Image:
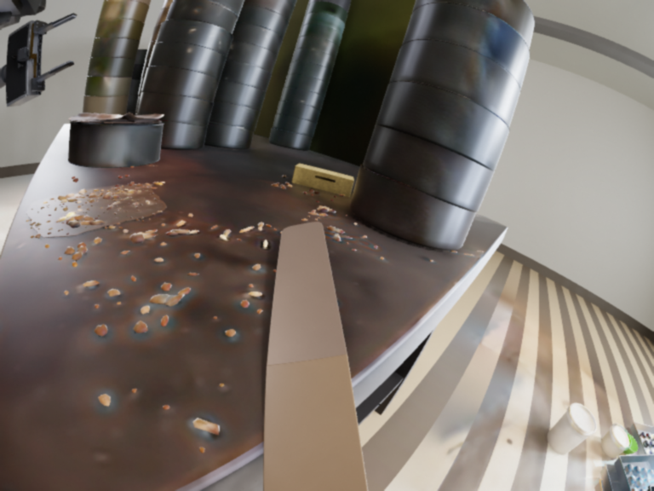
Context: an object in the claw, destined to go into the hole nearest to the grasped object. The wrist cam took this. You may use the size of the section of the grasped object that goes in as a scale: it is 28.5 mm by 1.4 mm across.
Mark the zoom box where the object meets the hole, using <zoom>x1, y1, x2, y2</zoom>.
<zoom>140, 100, 380, 340</zoom>
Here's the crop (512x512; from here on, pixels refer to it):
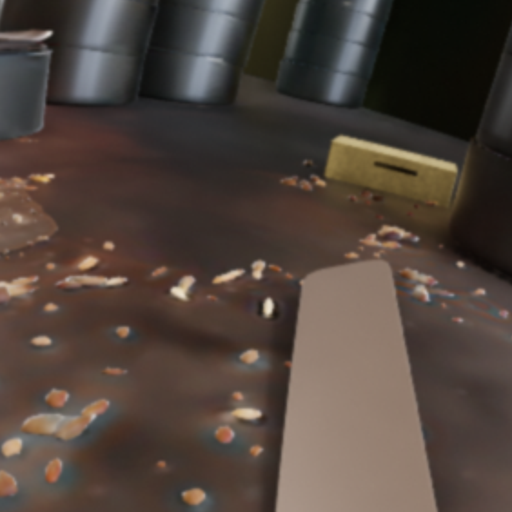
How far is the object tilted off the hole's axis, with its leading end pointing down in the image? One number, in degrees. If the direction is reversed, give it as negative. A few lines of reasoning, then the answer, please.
Leading end at (346, 266)
50 mm back along its center line: (348, 350)
If it were straight, that would be at (318, 327)
The difference has a component of 23.5 px down in the image
At about 3.63 px/mm, that's 23.5 / 3.63 = 6.5 mm
Its tail end leans asin(6.5 / 50) = 7° that way, so its leading end points up in the image
Final answer: -7
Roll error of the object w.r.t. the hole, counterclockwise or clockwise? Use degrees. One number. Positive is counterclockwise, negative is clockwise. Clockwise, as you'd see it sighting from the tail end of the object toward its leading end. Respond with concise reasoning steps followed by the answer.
Across its leading end, its midline runs from (312, 272) to (379, 259)
Matched to the hole, that would run from (312, 259) to (379, 272)
So it's rolled about 23° counterclockwise
Final answer: 23
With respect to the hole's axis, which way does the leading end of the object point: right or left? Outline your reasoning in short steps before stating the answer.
Leading end at (346, 266)
50 mm back along its center line: (348, 350)
If it were straight, that would be at (318, 327)
The difference has a component of 27.9 px right
At about 3.93 px/mm, that's 27.9 / 3.93 = 7.1 mm
Its tail end leans asin(7.1 / 50) = 8° that way, so its leading end points left
Final answer: Left
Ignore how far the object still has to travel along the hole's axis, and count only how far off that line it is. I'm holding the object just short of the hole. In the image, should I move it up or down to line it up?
down
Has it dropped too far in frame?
No
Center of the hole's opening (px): (395, 168)
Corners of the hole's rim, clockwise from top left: (374, 161), (418, 171), (416, 176), (373, 165)
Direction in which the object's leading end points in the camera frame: [-0.09, -0.49, 0.87]
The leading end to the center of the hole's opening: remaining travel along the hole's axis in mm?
Can't tell exactly from nearly end-on: probably 193 to 236 mm. A side view would settle it.
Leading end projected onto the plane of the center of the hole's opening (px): (392, 164)
